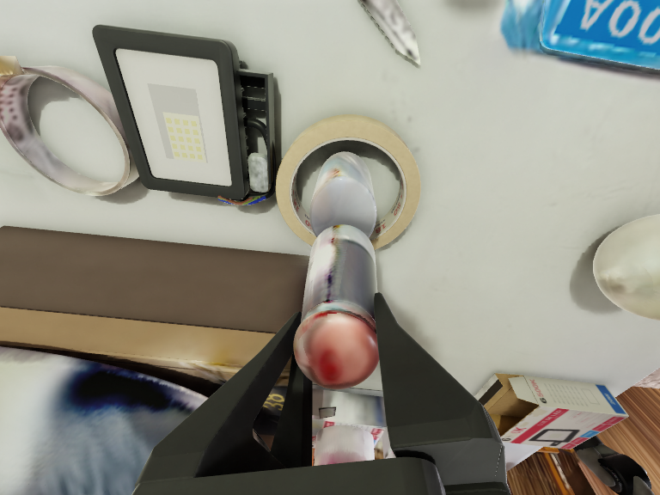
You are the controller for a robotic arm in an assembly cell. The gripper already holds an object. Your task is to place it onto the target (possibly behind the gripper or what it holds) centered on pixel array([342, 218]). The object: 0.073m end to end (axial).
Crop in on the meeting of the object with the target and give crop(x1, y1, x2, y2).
crop(180, 120, 500, 440)
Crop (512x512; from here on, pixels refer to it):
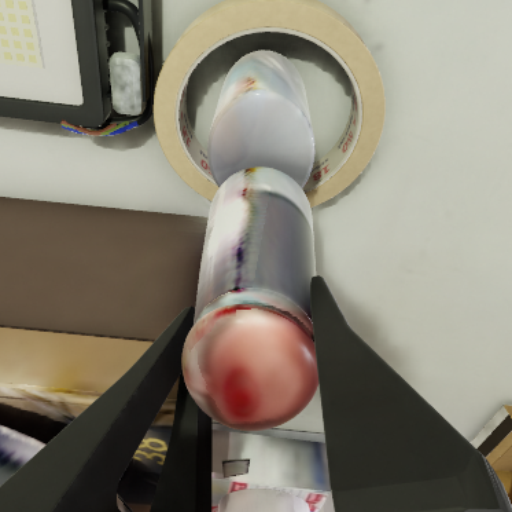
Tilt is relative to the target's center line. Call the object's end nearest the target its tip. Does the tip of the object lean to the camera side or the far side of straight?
It leans to the far side, by 4°.
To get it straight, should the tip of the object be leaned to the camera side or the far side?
Lean it 4° to the camera side.
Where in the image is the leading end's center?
(260, 223)
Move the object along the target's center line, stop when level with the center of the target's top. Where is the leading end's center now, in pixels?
(260, 214)
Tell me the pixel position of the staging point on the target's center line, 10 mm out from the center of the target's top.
(259, 172)
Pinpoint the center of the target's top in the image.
(260, 157)
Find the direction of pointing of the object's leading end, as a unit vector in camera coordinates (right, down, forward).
[0.06, -0.54, 0.84]
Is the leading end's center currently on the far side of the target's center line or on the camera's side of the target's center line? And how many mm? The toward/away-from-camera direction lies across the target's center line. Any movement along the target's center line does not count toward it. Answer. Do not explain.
far side, 26 mm
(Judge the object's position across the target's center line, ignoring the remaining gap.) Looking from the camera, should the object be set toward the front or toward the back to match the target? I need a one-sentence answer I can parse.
It should be set toward the front.
